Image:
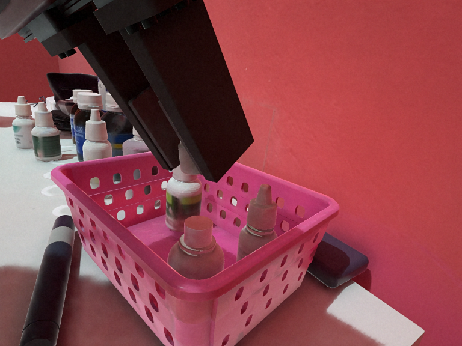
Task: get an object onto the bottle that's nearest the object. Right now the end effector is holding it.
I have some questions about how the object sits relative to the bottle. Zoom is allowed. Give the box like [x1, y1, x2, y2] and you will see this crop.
[130, 100, 260, 230]
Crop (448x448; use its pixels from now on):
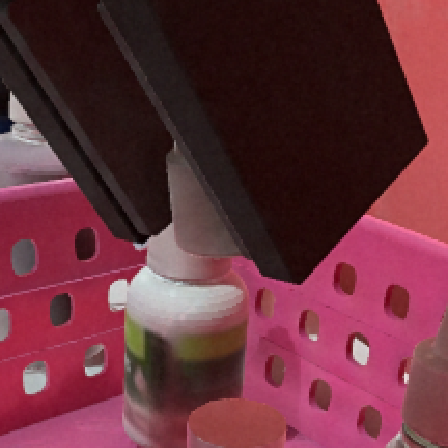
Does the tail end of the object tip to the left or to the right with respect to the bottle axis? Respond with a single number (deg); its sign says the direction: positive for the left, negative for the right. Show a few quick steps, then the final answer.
Lower end at (248, 229)
10 mm back along its center line: (233, 160)
If it were straight, that would be at (253, 158)
The difference has a component of 19.2 px to the left
At about 7.62 px/mm, that's 19.2 / 7.62 = 2.5 mm
Its tail end leans asin(2.5 / 10) = 14° that way, so its lower end points to the right
So: 14
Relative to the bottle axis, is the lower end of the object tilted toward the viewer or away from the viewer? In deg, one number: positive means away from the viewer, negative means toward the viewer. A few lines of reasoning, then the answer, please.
If it were straight, the object would be seen about 71° from end-on
It's seen about 69° from end-on
Its tail end leans 71 - 69 = 2° toward the viewer, so its lower end points away from the viewer
So: 2
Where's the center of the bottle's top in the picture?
(237, 421)
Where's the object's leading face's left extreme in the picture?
(176, 242)
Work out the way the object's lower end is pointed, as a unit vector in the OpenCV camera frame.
[0.16, 0.91, 0.39]
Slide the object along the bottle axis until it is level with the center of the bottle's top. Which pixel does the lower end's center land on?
(236, 420)
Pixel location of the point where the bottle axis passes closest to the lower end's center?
(249, 230)
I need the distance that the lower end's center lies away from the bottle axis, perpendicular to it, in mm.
0.4 mm
